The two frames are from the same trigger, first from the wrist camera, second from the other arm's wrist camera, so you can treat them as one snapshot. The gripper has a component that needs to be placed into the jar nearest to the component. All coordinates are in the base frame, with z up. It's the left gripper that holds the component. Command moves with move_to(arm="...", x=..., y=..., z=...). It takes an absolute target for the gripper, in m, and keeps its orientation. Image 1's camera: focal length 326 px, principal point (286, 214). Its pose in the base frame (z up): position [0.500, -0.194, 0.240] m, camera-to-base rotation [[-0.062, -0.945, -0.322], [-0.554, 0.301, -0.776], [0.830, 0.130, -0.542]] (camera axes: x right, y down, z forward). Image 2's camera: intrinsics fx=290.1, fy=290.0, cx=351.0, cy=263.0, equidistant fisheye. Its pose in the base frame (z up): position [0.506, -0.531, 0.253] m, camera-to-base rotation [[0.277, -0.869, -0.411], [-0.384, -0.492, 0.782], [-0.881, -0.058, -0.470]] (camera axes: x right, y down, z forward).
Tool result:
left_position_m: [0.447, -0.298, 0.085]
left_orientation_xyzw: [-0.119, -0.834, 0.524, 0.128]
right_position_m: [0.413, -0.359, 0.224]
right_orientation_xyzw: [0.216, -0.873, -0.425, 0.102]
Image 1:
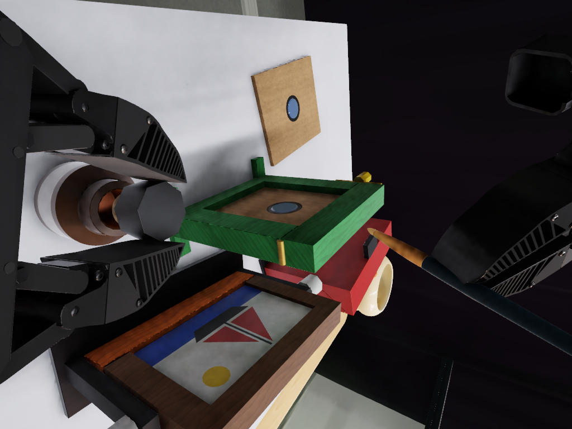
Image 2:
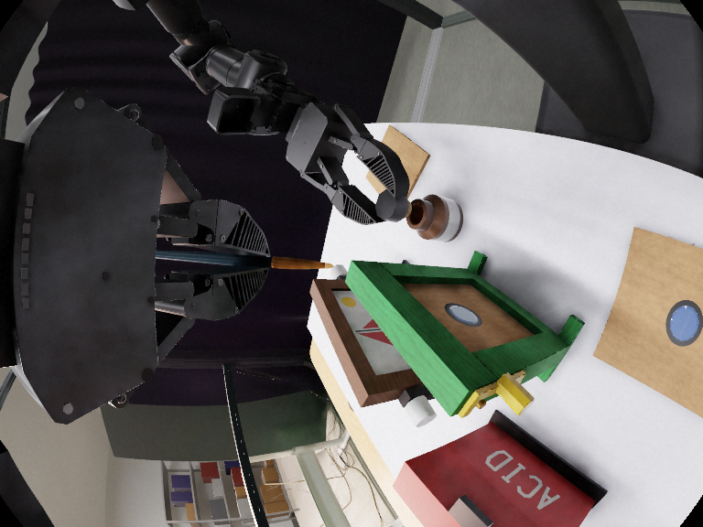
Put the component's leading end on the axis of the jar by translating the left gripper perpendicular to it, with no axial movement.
move_to(arm="left", x=0.445, y=-0.301, z=0.085)
